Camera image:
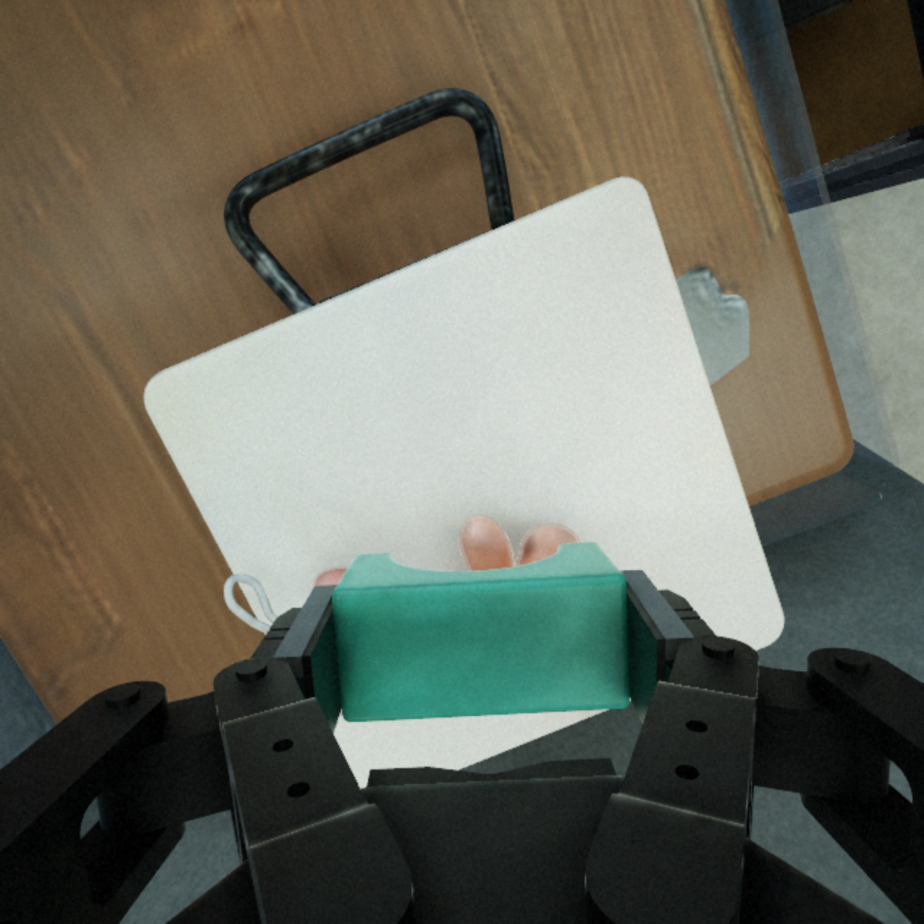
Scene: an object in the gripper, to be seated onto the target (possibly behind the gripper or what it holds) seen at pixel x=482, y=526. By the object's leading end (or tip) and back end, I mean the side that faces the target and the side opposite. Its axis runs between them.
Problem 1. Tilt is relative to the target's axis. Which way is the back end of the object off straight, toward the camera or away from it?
Toward the camera, by 7°.
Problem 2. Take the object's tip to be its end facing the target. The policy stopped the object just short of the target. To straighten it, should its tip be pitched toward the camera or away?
Its tip should be pitched toward the camera.
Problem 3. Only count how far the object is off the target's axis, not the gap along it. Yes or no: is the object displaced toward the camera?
No
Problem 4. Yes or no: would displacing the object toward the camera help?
Yes
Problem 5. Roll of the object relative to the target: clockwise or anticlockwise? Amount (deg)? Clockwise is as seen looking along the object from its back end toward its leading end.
Clockwise, 19 degrees
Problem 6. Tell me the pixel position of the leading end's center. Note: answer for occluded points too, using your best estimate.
(478,603)
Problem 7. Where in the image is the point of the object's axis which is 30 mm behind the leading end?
(482,652)
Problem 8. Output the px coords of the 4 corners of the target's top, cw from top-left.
(130,385), (639,165), (797,652), (357,812)
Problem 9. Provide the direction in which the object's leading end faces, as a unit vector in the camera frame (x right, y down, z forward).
[0.00, -0.12, 0.99]
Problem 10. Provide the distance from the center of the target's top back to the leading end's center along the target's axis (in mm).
32.0 mm
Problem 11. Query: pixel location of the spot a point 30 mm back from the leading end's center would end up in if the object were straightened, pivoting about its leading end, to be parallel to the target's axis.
(483,668)
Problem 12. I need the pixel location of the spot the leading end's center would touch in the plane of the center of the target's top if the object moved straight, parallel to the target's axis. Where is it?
(474,555)
